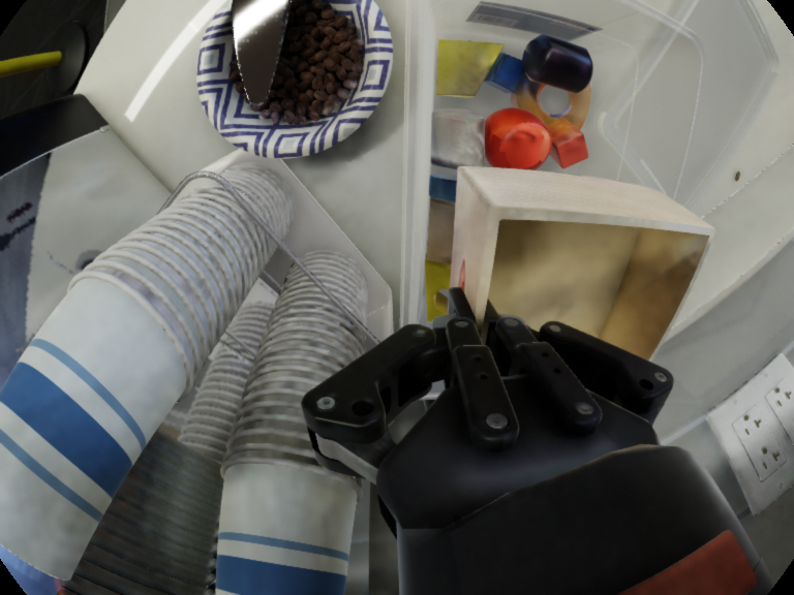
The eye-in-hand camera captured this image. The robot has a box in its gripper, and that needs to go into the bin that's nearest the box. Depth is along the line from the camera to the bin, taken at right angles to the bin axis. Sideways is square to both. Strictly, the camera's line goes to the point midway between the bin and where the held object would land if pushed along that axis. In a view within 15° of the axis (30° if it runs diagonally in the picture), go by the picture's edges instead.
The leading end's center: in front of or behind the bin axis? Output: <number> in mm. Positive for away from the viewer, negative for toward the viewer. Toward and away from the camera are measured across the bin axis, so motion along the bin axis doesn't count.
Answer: 9
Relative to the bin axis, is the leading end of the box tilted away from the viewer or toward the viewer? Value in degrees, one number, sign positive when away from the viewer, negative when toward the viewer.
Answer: 0
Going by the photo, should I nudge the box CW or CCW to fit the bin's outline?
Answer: Nudge it 2° CW.
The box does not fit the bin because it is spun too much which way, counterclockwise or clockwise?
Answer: counterclockwise
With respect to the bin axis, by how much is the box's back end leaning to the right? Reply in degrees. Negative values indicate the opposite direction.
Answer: 1
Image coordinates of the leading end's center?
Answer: (549, 271)
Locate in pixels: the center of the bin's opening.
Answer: (559, 239)
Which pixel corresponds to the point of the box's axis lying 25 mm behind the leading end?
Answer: (564, 294)
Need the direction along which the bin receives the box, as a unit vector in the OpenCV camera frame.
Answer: [-0.02, -0.61, 0.79]
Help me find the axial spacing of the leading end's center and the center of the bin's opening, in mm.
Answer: 8
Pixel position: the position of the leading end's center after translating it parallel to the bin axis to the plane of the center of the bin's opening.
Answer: (544, 264)
